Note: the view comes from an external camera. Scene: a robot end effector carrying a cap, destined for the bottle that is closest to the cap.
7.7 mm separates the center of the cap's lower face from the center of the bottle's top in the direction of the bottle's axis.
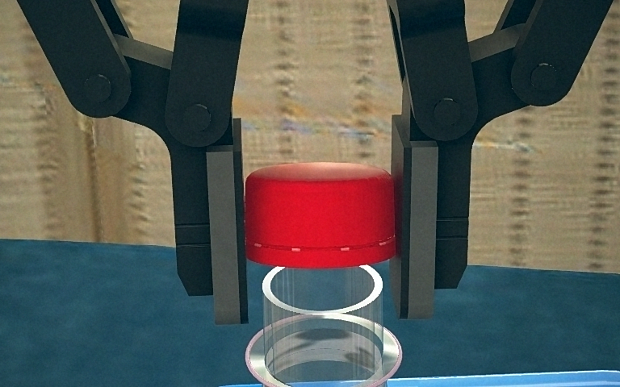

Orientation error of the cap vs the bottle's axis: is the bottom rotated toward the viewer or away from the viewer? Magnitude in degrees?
Toward, 18°
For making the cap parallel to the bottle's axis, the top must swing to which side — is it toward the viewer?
Yes
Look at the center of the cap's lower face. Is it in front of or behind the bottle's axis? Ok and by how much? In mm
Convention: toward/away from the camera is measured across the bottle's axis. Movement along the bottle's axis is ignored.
In front, 1.2 mm
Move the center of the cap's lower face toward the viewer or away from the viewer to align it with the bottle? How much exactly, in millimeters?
Away, 1.2 mm
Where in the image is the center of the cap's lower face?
(320, 254)
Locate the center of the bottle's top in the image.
(322, 284)
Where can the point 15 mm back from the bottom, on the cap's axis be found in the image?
(319, 181)
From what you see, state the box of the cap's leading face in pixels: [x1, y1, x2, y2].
[244, 240, 395, 268]
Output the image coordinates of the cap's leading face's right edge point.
(395, 253)
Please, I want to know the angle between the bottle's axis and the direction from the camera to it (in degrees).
61°
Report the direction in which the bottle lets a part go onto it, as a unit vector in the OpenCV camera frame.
[0.02, 0.90, 0.44]
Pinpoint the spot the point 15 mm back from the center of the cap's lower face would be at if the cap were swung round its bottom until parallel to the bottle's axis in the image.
(318, 187)
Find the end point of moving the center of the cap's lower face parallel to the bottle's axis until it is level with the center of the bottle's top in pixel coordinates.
(320, 287)
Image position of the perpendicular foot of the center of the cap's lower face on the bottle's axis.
(321, 251)
